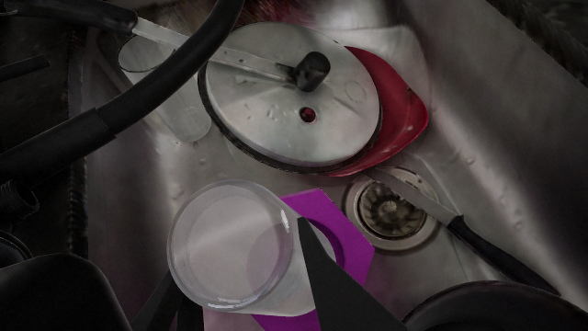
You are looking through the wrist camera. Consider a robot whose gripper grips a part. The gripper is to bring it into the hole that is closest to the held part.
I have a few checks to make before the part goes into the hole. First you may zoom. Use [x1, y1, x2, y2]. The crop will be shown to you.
[180, 111, 400, 331]
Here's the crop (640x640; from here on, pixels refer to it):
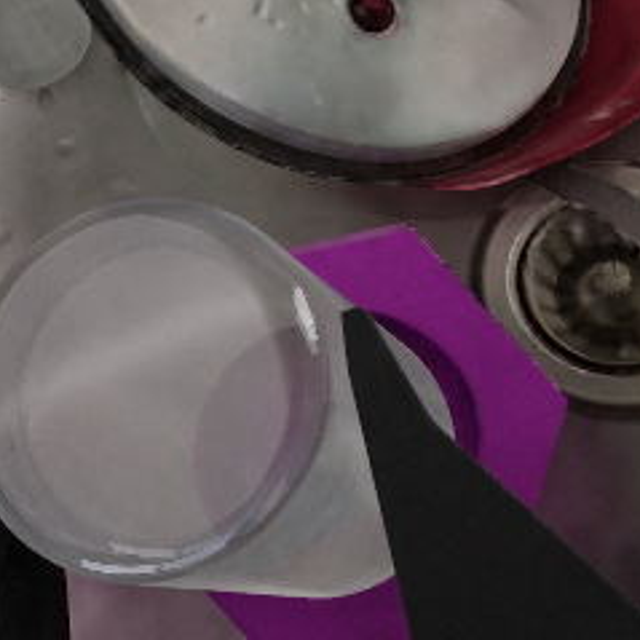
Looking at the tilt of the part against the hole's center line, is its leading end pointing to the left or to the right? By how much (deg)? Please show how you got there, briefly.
Leading end at [319, 451]
50 mm back along its center line: [278, 440]
If it were straight, that would be at [307, 524]
The difference has a component of 29.4 px to the left
At about 5.43 px/mm, that's 29.4 / 5.43 = 5.4 mm
Its tail end leans asin(5.4 / 50) = 6° that way, so its leading end points to the right
Final answer: 6° right
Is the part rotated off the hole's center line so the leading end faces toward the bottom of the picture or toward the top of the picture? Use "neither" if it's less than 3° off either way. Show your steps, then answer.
Leading end at [319, 451]
50 mm back along its center line: [278, 440]
If it were straight, that would be at [307, 524]
The difference has a component of 79.7 px toward the top of the picture
At about 5.44 px/mm, that's 79.7 / 5.44 = 14.7 mm
Its tail end leans asin(14.7 / 50) = 17° that way, so its leading end points toward the bottom of the picture
Final answer: Down
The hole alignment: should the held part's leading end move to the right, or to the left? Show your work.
Leading end at [319, 451], hole at [342, 449]
Gap along the axis ≈ 9.4 mm
Pushed straight in, it lands at [321, 441]
Its miss has a component of 21.3 px to the left
Scale that way ≈ 4.21 px/mm
Offset = 21.3 / 4.21 = 5.1 mm
Final answer: Right
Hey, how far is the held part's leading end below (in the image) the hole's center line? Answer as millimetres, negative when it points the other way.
-2.0
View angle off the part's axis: 9°
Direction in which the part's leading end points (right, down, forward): [0.14, 0.30, 0.94]
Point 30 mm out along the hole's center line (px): [339, 487]
